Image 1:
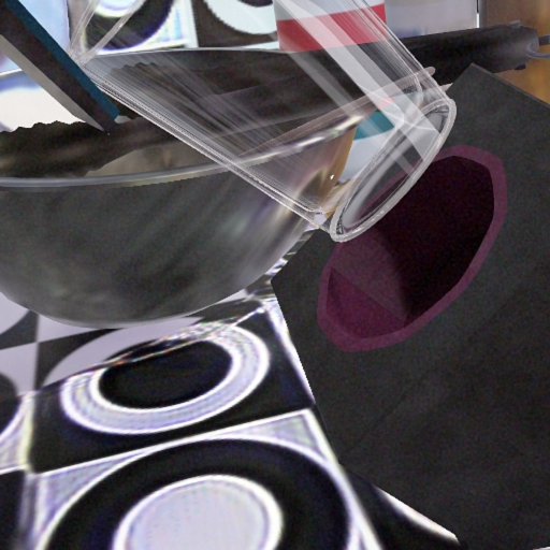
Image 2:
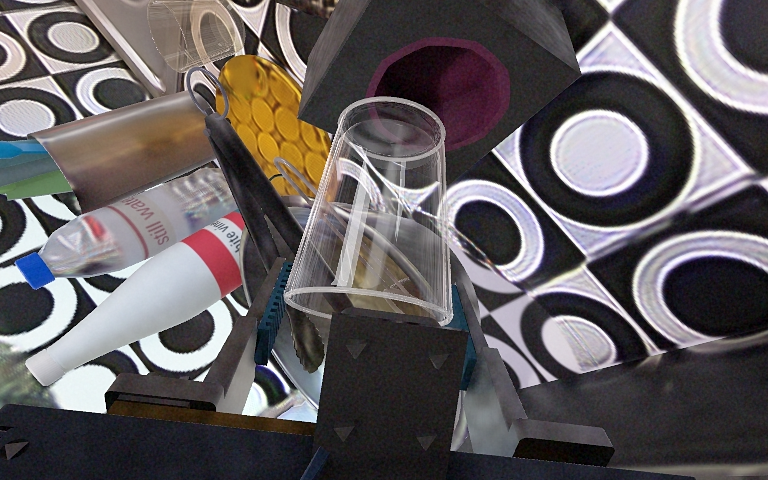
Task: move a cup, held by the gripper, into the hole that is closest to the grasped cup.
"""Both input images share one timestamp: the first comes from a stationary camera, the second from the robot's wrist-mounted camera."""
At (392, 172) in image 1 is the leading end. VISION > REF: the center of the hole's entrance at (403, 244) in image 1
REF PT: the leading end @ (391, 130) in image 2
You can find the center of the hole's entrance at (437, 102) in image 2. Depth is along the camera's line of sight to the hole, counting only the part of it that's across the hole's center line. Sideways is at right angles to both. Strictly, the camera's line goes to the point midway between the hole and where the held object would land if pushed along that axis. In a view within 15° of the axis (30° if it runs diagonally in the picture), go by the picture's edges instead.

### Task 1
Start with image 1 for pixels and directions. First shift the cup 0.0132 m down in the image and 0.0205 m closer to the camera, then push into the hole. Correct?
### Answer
No. Swing the cup's tail end 13° closer to the camera, pivoting on its leading end. Then make that move, and guide it straight in.
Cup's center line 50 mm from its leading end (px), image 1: (258, 58)
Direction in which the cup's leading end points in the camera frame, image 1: [0.77, 0.60, 0.22]
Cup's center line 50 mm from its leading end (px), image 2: (378, 226)
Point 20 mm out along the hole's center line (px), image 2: (439, 133)
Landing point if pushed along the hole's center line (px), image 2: (391, 121)
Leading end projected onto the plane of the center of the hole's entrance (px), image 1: (407, 185)
